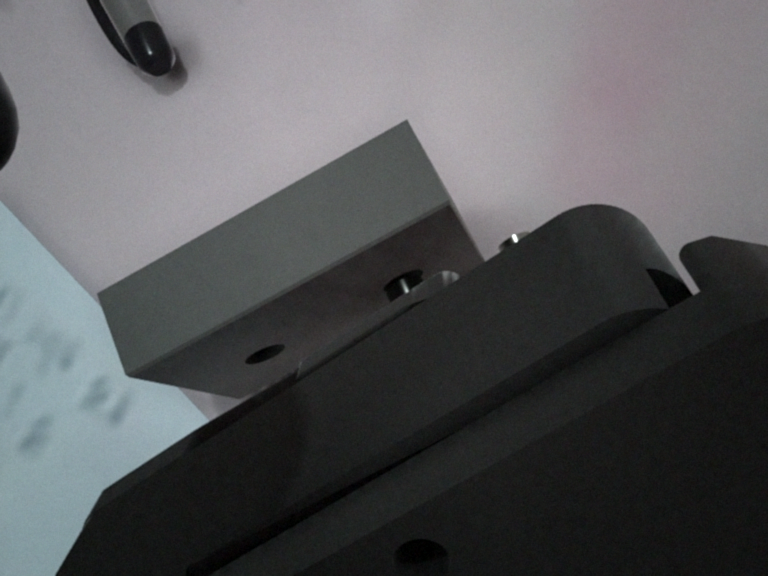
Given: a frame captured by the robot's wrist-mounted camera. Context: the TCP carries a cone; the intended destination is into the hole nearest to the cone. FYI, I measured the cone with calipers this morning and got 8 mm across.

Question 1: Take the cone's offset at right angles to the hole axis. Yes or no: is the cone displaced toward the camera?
No

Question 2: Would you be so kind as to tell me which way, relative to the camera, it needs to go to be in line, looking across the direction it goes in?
Toward the camera

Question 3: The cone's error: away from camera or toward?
Away from the camera.

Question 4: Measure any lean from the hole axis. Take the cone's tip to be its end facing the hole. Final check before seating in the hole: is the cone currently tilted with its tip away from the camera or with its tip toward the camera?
It is tilted with its tip 6° away from the camera.

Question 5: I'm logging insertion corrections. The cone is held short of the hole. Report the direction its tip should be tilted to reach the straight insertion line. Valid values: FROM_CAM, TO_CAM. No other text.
TO_CAM
